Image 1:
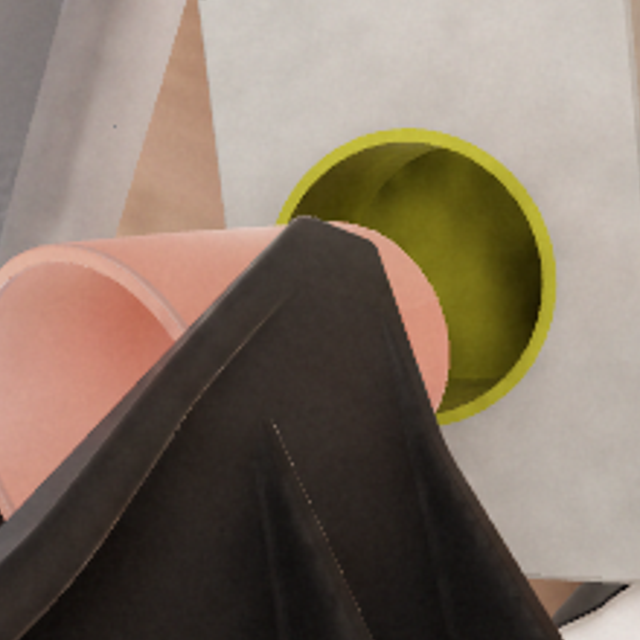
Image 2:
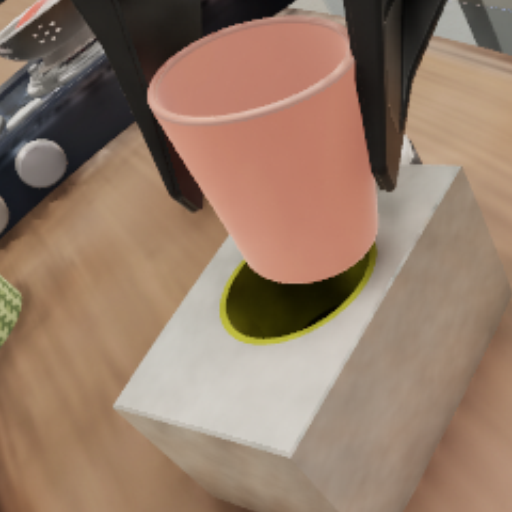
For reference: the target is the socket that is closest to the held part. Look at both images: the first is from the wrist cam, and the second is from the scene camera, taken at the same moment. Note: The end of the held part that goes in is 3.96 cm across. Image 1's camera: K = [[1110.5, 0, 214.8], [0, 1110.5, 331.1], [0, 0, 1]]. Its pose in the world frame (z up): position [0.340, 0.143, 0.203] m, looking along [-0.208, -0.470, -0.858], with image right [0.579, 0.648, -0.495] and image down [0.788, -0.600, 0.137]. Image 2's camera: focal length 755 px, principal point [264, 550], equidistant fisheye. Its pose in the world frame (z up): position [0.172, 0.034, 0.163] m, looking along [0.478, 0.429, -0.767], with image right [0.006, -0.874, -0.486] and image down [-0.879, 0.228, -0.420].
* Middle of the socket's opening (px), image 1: [401, 282]
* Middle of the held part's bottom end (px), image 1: [354, 335]
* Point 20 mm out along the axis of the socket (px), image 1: [347, 297]
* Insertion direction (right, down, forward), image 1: [0.50, -0.14, 0.86]
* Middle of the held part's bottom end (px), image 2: [311, 240]
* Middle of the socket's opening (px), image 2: [295, 276]
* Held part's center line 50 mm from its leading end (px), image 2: [253, 66]
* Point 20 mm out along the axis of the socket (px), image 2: [255, 220]
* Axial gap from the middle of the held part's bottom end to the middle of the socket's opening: 0.67 cm
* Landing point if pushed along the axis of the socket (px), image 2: [324, 258]
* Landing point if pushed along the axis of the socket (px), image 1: [371, 329]
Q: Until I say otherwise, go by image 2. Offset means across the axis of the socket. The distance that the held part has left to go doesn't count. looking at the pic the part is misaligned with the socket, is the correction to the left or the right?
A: to the left
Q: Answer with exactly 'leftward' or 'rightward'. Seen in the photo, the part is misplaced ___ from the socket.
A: rightward
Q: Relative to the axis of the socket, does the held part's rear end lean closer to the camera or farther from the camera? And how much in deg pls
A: Closer, 7°
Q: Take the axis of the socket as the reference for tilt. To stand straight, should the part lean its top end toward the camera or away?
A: away
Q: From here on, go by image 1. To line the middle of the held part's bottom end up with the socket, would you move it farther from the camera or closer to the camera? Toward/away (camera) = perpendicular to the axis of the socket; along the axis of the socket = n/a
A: Closer
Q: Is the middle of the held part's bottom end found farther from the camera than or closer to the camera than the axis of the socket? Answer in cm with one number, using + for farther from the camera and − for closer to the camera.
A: +0.67
